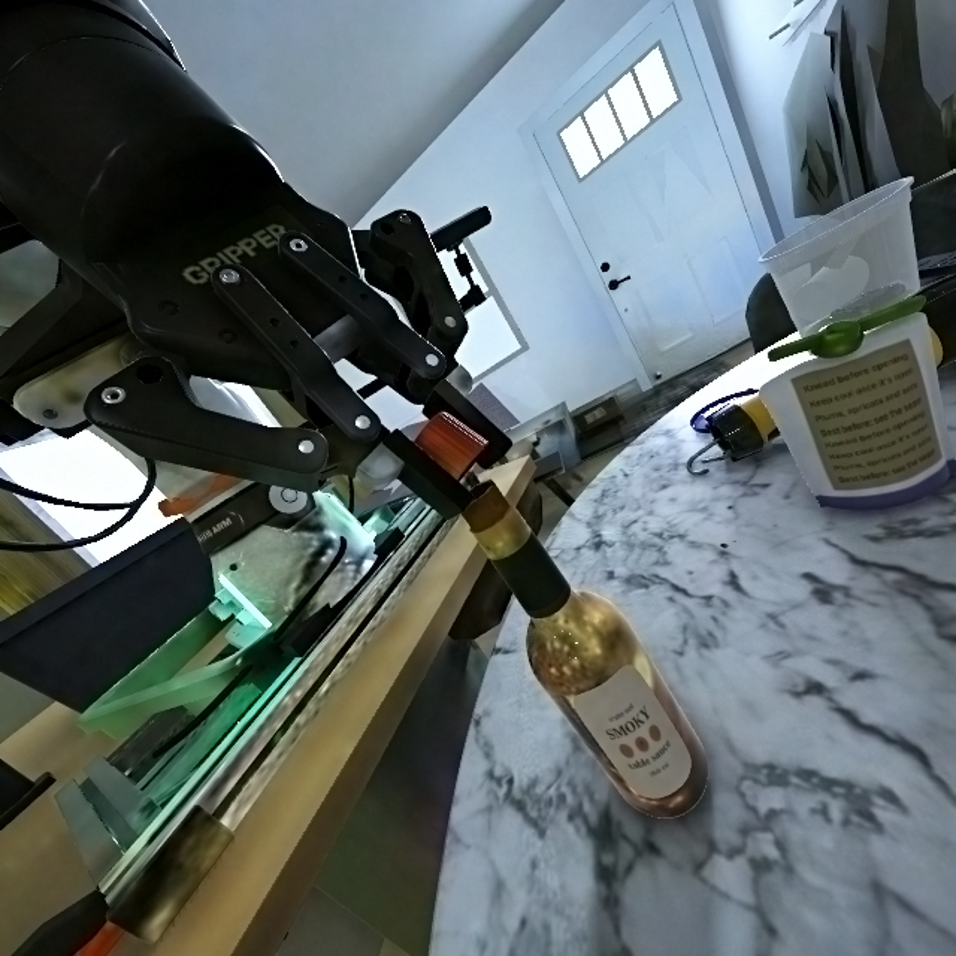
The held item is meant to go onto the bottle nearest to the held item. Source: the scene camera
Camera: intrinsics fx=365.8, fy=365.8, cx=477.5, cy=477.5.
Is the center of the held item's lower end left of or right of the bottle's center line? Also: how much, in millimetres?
4.5 mm right

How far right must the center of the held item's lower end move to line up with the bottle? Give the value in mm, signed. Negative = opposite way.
-4.5

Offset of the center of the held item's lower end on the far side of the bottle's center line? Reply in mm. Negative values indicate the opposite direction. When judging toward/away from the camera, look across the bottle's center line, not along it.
-4.0

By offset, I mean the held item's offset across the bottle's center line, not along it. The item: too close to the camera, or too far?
Too close

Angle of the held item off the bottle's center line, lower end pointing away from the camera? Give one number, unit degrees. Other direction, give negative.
-16.7

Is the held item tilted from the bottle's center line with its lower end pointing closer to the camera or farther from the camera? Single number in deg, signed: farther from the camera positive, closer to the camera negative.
-16.7

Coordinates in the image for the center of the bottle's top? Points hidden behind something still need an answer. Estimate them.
[474, 493]

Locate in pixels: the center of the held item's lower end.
[469, 466]

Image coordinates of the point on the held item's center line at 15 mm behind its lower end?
[439, 442]

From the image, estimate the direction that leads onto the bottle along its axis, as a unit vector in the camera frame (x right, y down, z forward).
[0.54, 0.80, 0.26]

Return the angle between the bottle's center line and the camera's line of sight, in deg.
73.5

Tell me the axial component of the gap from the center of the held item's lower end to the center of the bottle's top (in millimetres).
11.0

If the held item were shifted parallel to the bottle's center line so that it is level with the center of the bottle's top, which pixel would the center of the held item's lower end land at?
[485, 489]

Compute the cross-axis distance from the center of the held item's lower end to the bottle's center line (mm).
6.0
